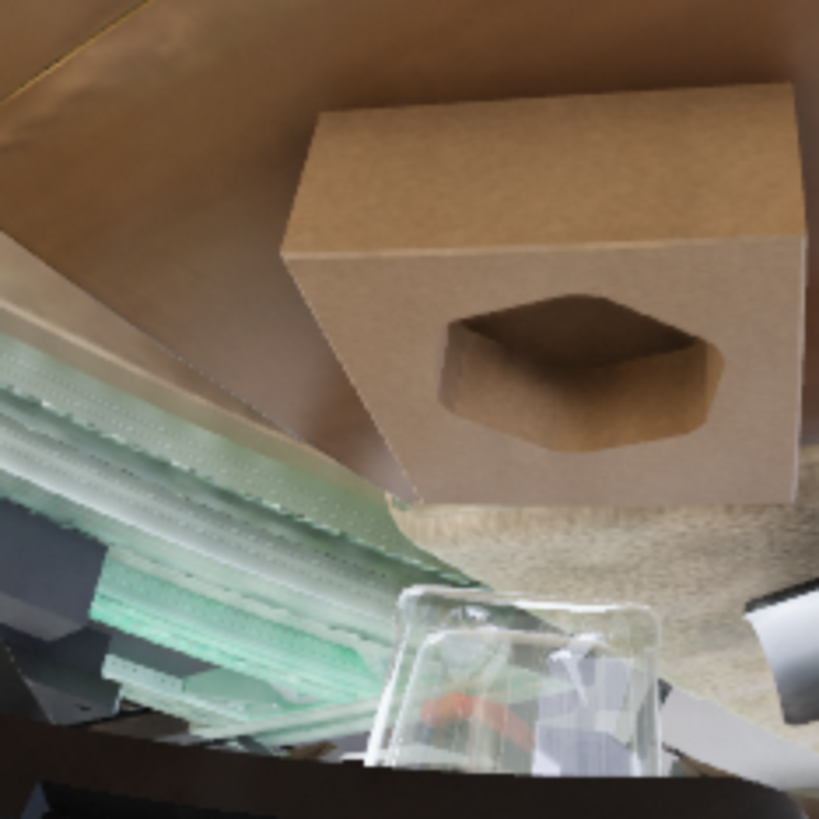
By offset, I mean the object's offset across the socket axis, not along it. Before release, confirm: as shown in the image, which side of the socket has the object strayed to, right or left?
Left
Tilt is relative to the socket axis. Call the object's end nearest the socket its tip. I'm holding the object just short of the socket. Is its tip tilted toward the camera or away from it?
Toward the camera.
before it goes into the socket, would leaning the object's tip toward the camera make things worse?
yes
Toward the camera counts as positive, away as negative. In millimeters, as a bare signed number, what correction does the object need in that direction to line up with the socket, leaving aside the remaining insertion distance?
4.4
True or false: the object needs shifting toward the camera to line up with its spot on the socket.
True
